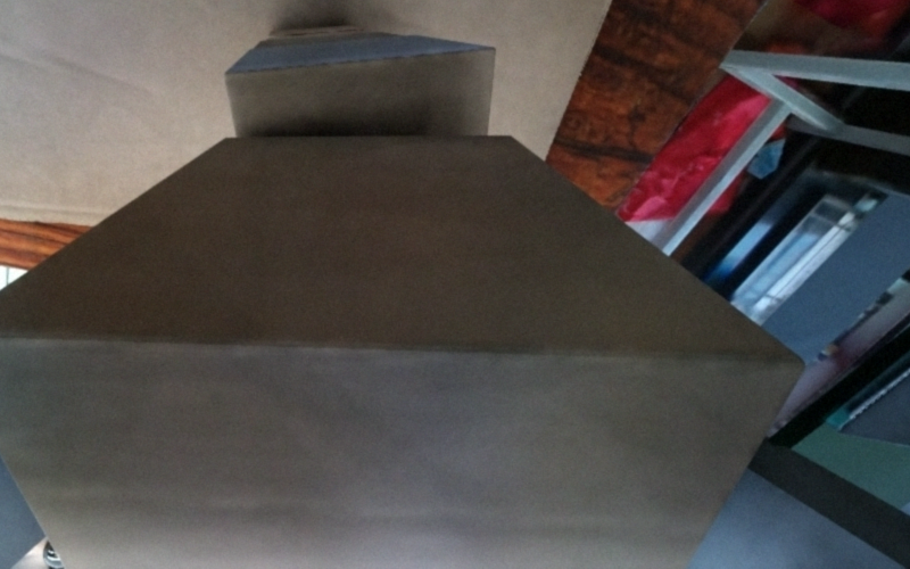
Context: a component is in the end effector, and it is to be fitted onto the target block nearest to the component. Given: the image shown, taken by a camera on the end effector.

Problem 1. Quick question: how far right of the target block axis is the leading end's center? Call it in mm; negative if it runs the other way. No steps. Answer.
-7.3

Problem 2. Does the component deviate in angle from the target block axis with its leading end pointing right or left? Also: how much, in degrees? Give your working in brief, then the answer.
Leading end at (364, 261)
50 mm back along its center line: (354, 487)
If it were straight, that would be at (439, 494)
The difference has a component of 74.6 px left
At about 8.32 px/mm, that's 74.6 / 8.32 = 9.0 mm
Its back end leans asin(9.0 / 50) = 10° that way, so its leading end points right
Answer: right, 10°

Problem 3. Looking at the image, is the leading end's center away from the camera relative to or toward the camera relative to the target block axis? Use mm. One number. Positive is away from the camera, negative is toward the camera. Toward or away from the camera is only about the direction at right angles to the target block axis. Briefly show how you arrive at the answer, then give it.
Leading end at (364, 261), target block at (370, 191)
Gap along the axis ≈ 9.4 mm
Pushed straight on, it lands at (358, 241)
Its miss has a component of 41.9 px away from the camera
Scale that way ≈ 3.48 px/mm
Offset = 41.9 / 3.48 = 12.0 mm
Answer: +12.0

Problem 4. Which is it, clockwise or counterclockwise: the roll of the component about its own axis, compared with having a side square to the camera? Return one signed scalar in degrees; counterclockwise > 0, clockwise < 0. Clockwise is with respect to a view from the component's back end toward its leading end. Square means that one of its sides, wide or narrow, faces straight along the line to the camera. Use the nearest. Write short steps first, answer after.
Across its leading end, its midline runs from (242, 259) to (492, 264)
Square to the camera, that would run from (242, 255) to (491, 268)
So it's rolled about 2° counterclockwise
Answer: +2

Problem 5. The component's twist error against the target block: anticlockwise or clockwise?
The twist error is clockwise.

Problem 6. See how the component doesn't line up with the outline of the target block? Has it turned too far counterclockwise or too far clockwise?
clockwise

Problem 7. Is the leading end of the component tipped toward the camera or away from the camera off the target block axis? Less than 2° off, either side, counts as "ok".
away
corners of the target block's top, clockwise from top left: (219, 72), (498, 46), (476, 275), (268, 307)
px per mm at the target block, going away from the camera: 3.7
